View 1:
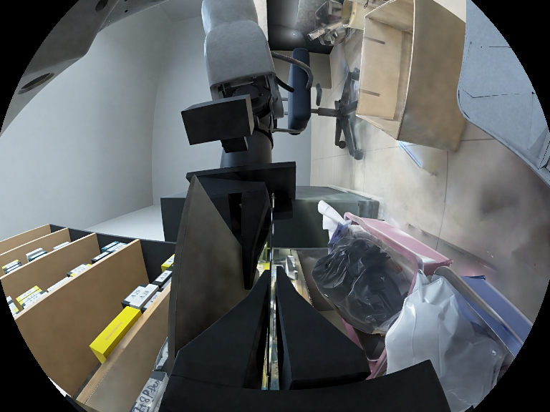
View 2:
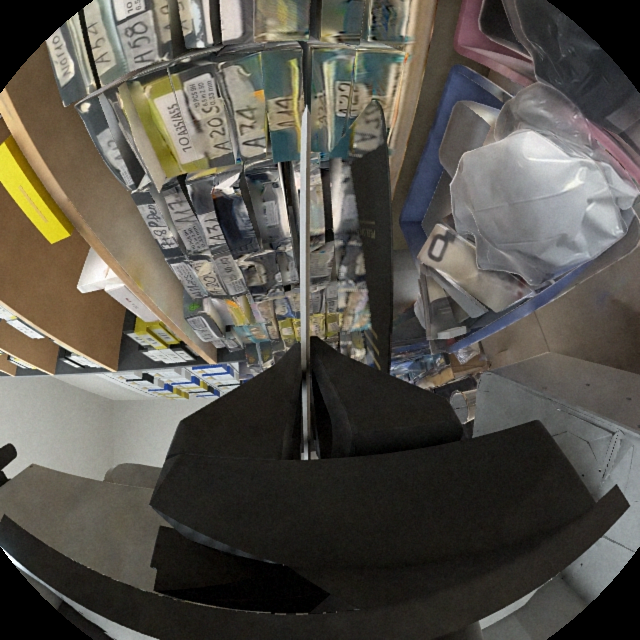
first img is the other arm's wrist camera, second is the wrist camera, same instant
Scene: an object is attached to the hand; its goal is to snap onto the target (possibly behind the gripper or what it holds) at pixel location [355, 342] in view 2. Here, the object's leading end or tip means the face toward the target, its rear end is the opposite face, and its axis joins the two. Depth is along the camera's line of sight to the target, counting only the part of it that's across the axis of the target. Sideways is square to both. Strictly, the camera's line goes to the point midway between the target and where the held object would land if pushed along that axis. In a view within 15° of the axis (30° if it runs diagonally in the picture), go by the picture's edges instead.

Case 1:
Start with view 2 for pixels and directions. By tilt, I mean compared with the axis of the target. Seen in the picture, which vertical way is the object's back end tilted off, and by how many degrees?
Up, 6.2°
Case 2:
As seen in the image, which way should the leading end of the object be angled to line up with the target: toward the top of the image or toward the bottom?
top
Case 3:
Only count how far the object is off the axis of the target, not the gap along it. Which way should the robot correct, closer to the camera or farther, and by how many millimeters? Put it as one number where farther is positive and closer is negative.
-7.2 mm
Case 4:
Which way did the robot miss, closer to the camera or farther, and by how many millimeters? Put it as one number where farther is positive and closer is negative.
+7.2 mm
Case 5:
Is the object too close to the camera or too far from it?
Too far
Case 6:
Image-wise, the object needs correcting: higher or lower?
Higher
